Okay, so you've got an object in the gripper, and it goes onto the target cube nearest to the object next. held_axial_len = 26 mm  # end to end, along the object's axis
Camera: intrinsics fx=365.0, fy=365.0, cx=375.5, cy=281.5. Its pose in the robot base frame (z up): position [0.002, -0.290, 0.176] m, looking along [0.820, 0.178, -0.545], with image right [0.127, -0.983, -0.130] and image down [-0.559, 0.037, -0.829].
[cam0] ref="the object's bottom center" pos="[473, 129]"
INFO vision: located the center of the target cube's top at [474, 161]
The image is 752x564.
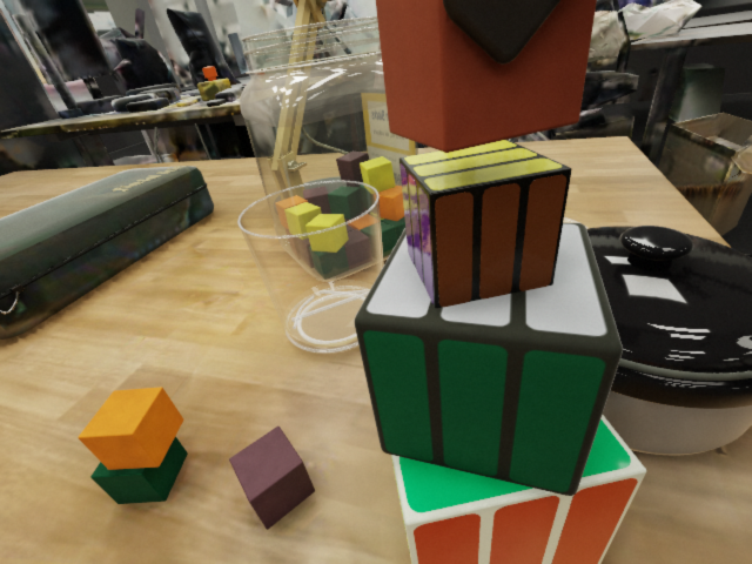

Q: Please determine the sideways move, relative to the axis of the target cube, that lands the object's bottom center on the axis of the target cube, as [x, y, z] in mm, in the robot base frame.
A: [8.2, -0.9, 0.0]
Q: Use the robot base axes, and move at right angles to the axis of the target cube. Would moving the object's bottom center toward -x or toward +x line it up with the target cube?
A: +x
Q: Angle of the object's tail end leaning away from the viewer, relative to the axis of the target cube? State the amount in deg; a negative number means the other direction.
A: 1
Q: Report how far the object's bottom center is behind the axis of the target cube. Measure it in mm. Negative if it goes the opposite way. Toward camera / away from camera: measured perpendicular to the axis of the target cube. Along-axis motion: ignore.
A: -8.2
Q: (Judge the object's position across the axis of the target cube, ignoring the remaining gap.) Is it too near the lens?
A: Yes
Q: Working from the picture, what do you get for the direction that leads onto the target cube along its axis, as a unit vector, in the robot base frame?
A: [0.00, 0.00, -1.00]
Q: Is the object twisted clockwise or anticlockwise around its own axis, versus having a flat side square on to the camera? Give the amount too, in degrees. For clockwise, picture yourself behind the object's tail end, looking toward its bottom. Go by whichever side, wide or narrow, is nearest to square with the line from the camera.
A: 31° anticlockwise
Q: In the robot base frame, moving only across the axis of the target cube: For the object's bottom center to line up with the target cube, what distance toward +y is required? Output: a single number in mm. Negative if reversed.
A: -0.9
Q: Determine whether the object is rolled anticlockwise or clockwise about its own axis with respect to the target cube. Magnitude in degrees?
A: 10° anticlockwise
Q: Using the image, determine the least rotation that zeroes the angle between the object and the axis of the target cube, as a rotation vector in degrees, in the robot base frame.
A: [0, -1, 0]
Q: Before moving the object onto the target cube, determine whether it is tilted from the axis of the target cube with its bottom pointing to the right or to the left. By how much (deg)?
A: 1° right
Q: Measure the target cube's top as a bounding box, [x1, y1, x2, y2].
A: [398, 138, 573, 193]
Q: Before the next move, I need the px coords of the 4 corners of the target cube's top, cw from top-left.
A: [398, 157], [506, 138], [573, 167], [429, 193]
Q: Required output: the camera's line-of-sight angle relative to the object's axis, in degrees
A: 79
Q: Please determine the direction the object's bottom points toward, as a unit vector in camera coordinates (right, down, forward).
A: [0.13, 0.84, 0.52]
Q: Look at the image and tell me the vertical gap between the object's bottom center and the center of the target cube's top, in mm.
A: 8.6
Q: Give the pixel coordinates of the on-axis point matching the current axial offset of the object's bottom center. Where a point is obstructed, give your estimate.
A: [474, 120]
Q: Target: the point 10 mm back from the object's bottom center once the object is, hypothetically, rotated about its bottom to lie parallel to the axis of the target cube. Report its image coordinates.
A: [474, 69]
